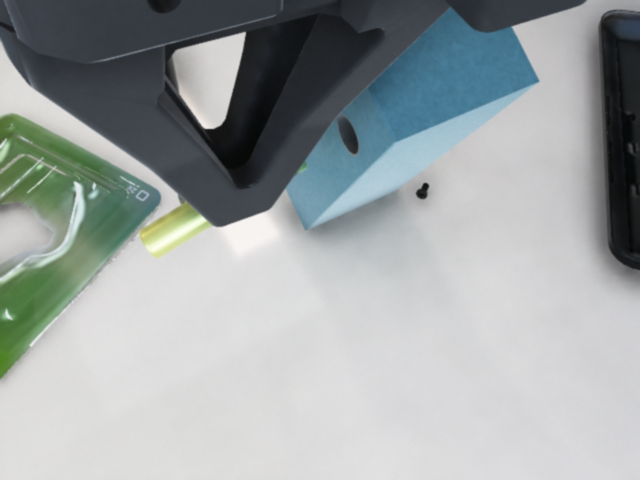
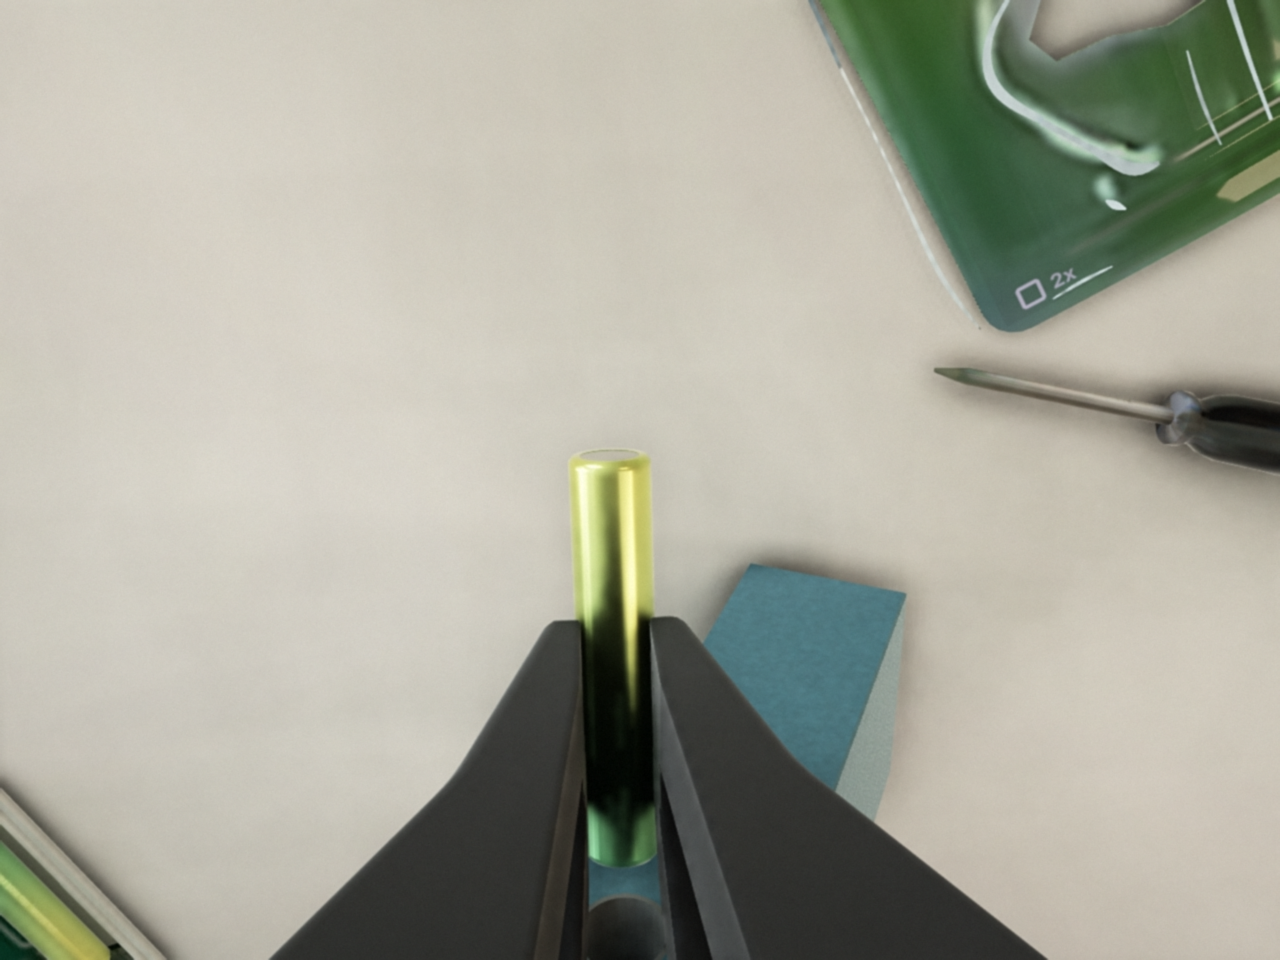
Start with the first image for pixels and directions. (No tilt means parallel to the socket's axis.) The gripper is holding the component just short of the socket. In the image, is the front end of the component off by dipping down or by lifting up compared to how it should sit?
up

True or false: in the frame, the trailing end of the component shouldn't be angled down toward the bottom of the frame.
True

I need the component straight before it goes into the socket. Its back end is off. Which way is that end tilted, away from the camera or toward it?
Away from the camera.
